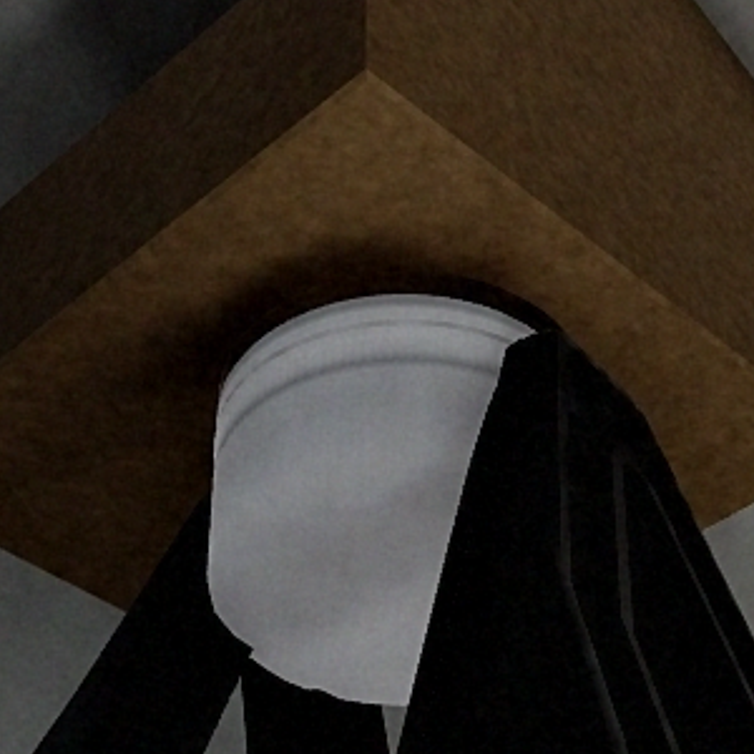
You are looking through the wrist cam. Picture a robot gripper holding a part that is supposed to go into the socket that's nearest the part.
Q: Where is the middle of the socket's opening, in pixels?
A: [403, 399]

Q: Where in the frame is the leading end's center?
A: [400, 418]

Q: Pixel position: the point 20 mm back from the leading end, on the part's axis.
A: [405, 609]

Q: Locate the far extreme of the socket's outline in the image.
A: [405, 511]

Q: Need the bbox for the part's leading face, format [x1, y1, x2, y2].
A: [218, 292, 583, 528]

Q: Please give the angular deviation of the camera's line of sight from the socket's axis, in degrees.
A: 49.5 degrees

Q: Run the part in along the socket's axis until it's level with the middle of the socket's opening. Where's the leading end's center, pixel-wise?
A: [398, 318]

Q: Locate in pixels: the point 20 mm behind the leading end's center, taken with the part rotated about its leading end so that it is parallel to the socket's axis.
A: [403, 609]

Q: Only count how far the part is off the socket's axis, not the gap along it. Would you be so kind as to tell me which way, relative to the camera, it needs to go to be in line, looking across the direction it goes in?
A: Away from the camera

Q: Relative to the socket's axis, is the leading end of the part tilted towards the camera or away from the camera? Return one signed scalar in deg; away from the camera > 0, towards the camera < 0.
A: -0.1
